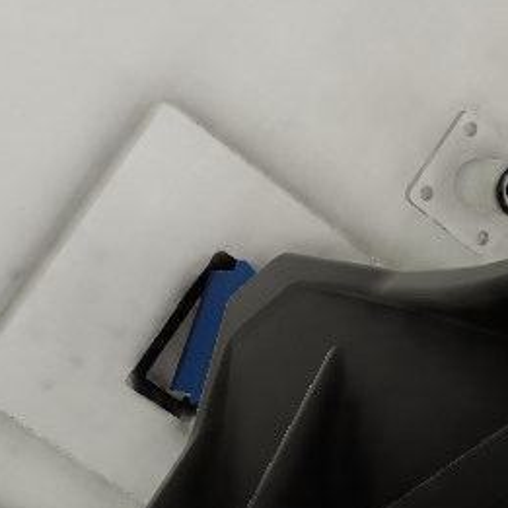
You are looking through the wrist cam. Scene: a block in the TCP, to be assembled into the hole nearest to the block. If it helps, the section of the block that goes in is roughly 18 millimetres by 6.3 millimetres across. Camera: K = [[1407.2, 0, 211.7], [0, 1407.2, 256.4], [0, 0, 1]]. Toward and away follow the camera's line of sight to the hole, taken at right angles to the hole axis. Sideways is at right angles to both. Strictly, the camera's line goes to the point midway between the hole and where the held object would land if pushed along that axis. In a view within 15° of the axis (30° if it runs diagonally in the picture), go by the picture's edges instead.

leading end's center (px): (208, 336)
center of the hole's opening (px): (200, 335)
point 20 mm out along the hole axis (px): (243, 361)
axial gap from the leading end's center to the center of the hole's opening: 4.5 mm
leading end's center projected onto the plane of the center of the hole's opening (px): (199, 331)
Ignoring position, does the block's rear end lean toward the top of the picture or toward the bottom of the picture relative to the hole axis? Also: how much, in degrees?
up, 10°
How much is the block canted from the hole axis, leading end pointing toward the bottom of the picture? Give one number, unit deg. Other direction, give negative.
+10
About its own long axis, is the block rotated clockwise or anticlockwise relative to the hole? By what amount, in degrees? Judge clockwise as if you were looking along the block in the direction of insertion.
anticlockwise, 13°
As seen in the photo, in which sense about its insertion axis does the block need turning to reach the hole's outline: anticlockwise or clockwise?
clockwise
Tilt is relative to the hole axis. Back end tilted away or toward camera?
away
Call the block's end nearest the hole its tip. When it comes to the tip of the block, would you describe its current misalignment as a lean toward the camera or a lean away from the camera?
Toward
